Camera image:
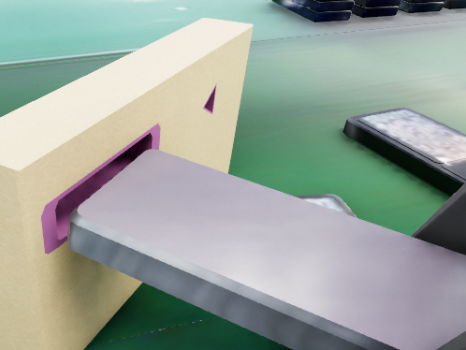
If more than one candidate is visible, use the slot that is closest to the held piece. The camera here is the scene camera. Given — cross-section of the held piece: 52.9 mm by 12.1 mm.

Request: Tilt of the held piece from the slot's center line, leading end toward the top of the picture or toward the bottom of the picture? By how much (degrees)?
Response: 2° up
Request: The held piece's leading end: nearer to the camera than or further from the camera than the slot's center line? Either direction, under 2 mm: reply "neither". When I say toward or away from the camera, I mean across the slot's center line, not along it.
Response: nearer
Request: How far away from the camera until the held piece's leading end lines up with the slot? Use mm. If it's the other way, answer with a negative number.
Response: 5.5
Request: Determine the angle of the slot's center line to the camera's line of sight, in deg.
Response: 62
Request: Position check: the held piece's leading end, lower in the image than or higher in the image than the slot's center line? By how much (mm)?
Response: 2.5 mm lower
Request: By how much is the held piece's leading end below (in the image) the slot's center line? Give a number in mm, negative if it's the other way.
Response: 2.5
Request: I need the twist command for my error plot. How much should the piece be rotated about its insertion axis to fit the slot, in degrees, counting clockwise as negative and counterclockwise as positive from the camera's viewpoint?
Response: 4°
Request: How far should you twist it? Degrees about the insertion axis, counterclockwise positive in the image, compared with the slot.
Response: +4
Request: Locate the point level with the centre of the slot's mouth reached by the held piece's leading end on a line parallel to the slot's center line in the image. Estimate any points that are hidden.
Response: [99, 186]
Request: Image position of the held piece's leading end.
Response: [108, 190]
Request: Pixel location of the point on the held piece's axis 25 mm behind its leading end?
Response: [183, 219]
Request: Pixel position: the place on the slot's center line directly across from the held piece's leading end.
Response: [119, 185]
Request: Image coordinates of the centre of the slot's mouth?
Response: [109, 181]
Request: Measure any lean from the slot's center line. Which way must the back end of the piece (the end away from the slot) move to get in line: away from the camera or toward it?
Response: Toward it
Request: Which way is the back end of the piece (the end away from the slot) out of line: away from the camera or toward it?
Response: Away from the camera
